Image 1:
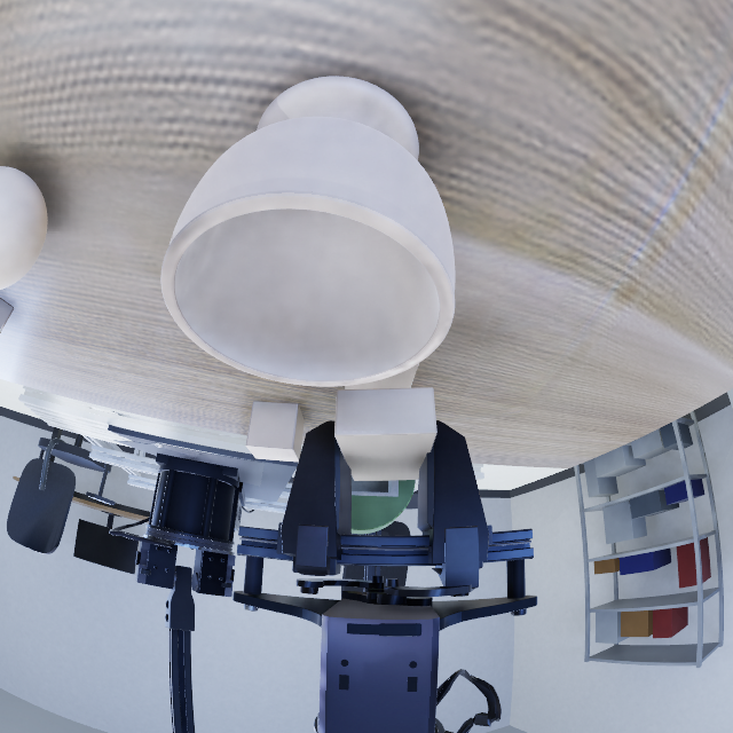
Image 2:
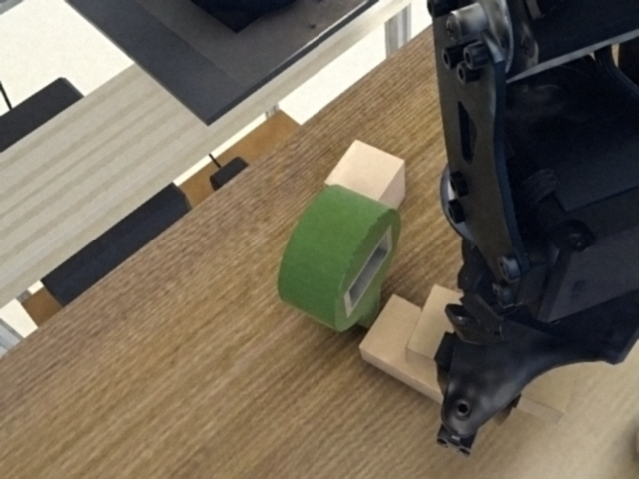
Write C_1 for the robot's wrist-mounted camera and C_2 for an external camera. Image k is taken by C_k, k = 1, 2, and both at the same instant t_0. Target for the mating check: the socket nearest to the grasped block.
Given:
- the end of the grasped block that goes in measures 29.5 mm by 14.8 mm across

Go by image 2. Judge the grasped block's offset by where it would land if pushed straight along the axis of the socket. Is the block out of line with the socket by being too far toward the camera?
Yes
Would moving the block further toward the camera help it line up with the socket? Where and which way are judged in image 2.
No
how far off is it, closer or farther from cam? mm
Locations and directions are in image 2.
closer, 5.4 mm
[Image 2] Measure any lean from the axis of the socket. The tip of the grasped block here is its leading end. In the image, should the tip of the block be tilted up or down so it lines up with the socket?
up
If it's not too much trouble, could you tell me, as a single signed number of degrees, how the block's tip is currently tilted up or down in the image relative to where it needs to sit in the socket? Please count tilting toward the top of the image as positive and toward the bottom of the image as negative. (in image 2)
-5°
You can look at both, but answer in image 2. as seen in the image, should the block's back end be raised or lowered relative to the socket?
it should be lowered.
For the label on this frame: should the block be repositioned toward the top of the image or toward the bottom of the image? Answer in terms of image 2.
Top
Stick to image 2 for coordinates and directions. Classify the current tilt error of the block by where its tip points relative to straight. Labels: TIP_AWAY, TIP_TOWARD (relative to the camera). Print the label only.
TIP_TOWARD
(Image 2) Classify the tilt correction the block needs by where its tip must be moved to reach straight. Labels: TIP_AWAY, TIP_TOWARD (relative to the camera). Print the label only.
TIP_AWAY
